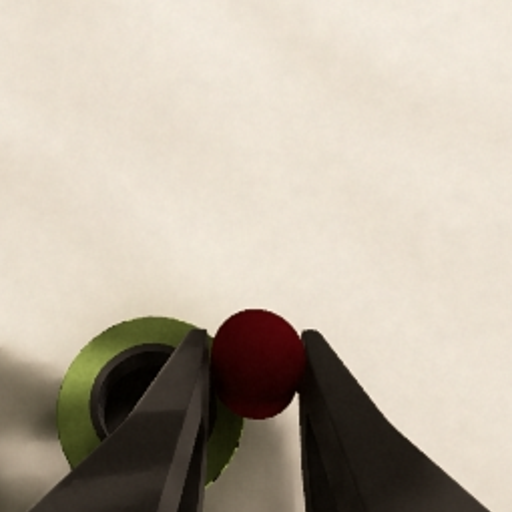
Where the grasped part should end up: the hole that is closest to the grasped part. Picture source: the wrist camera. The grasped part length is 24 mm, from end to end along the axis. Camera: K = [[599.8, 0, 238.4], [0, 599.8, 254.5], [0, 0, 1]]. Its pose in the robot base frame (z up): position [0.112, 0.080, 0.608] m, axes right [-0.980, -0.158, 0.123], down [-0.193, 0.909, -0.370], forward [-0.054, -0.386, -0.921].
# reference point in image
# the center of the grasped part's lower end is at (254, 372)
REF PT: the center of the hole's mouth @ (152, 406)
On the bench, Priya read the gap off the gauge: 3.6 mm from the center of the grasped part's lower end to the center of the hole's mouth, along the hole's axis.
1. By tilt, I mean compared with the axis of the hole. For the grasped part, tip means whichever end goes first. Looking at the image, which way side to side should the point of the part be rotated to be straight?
Left

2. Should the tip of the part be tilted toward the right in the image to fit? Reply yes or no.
no

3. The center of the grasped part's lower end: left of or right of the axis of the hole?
right

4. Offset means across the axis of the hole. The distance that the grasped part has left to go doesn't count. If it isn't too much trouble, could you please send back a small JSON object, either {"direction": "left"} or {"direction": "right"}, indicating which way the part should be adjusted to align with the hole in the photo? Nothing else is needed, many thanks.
{"direction": "left"}

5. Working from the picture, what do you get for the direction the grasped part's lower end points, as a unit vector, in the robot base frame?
[-0.03, -0.08, -1.00]

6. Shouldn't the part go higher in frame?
No

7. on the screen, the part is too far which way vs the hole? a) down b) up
b

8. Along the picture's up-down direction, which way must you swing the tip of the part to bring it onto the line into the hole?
Downward

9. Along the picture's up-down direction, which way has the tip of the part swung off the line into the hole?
Upward

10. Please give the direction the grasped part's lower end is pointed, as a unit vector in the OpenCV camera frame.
[-0.08, 0.30, 0.95]

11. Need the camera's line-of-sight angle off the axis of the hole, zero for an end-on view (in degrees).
8

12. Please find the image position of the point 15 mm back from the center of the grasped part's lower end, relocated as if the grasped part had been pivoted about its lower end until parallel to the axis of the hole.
(266, 356)

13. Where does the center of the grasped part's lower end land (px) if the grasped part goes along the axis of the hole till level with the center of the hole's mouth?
(251, 376)
